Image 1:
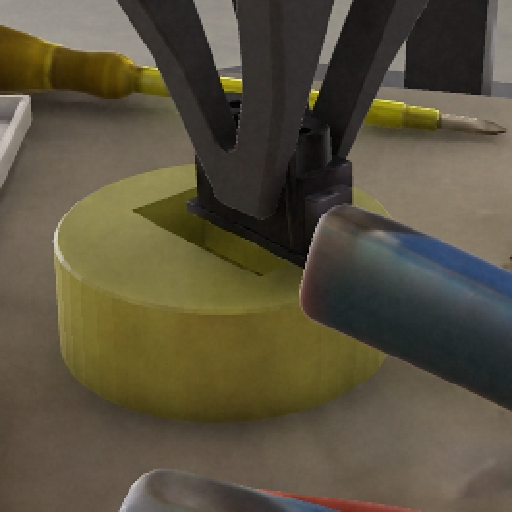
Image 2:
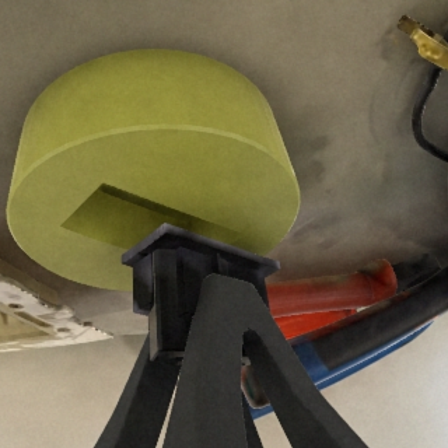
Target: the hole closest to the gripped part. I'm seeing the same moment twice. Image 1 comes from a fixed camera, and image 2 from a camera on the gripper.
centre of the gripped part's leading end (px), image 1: (279, 228)
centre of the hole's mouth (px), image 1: (229, 227)
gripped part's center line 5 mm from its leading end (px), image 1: (279, 207)
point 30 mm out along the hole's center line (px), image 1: (229, 101)
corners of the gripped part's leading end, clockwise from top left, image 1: (184, 211), (250, 187), (377, 245), (311, 274)
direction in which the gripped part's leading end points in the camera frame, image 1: [-0.06, 0.92, 0.39]
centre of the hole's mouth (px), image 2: (155, 232)
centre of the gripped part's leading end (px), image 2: (204, 259)
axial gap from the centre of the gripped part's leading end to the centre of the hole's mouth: 4.8 mm
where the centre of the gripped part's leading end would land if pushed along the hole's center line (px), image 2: (201, 244)
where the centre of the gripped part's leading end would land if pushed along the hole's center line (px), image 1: (278, 248)

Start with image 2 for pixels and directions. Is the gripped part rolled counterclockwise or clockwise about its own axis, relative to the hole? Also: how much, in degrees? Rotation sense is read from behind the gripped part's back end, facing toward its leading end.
1° clockwise

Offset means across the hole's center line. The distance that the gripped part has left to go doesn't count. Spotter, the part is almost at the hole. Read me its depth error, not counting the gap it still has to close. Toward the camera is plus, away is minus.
-8.7 mm

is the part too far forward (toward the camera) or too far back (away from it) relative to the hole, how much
too far back, 8.7 mm

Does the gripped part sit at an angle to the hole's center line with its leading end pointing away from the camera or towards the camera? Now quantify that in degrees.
0°

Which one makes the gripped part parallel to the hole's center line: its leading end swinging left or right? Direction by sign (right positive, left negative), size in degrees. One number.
-1

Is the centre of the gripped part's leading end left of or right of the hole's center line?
right

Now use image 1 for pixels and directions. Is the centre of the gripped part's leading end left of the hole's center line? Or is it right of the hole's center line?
right

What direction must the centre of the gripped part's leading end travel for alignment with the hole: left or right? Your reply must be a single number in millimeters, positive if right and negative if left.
-10.6

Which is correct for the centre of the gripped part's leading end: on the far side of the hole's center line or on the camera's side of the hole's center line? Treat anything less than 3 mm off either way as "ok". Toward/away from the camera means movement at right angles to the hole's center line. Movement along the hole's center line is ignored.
camera's side

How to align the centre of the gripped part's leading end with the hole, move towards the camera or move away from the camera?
away

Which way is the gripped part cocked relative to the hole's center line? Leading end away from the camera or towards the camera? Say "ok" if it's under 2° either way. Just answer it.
ok
